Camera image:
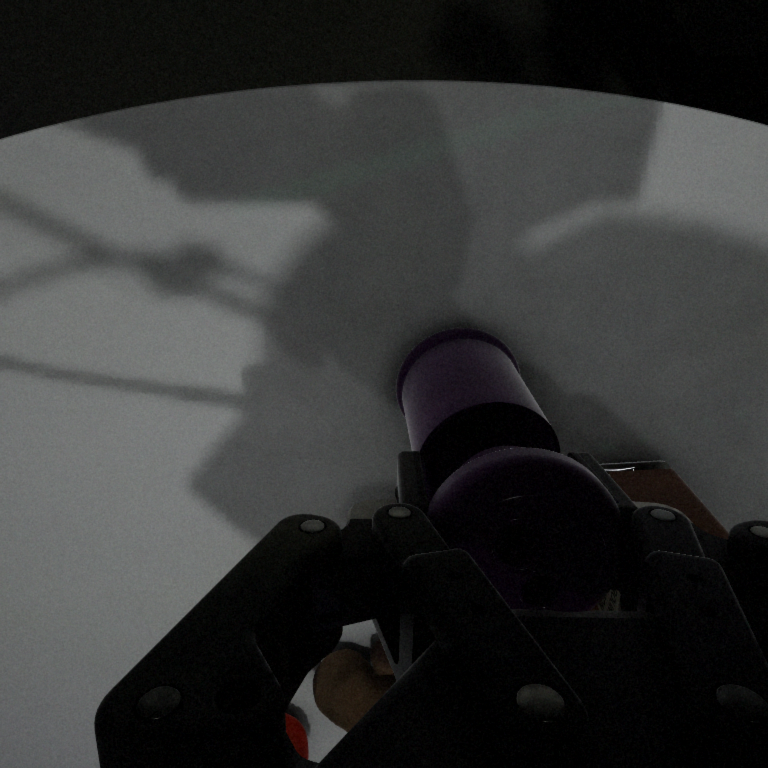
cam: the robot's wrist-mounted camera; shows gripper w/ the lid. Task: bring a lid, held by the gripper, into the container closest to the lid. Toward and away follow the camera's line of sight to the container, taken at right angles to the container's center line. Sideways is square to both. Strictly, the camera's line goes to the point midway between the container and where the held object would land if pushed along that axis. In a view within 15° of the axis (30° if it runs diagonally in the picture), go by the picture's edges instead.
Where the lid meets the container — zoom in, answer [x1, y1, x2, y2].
[290, 350, 600, 660]
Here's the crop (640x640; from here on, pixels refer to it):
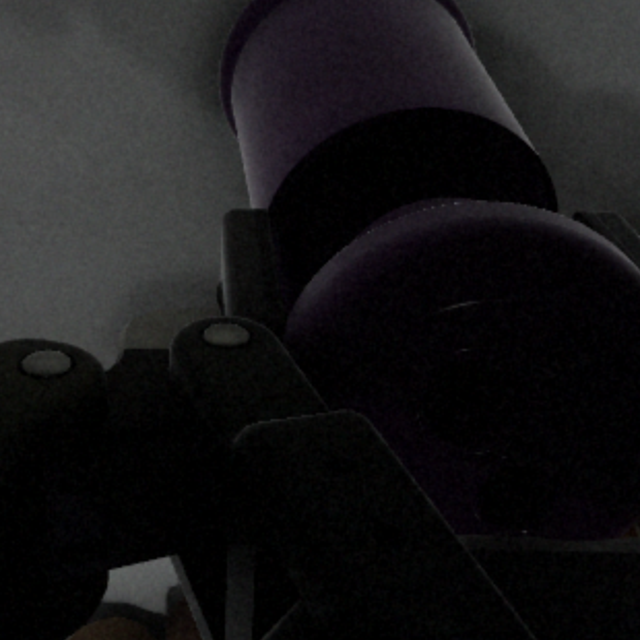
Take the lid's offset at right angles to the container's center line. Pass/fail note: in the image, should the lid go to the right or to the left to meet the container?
To the left
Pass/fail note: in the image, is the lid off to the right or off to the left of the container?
Off to the right
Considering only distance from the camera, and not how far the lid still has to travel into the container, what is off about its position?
It is too close to the camera
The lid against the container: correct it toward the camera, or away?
away
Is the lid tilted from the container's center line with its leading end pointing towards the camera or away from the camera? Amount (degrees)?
away, 8.3°
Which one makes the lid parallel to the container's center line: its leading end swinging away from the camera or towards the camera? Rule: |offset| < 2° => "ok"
towards
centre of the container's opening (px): (410, 239)
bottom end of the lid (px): (442, 299)
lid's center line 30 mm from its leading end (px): (493, 445)
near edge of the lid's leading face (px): (405, 204)
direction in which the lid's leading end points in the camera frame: [0.02, -0.34, 0.94]
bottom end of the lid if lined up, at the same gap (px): (437, 310)
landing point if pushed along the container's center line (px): (414, 228)
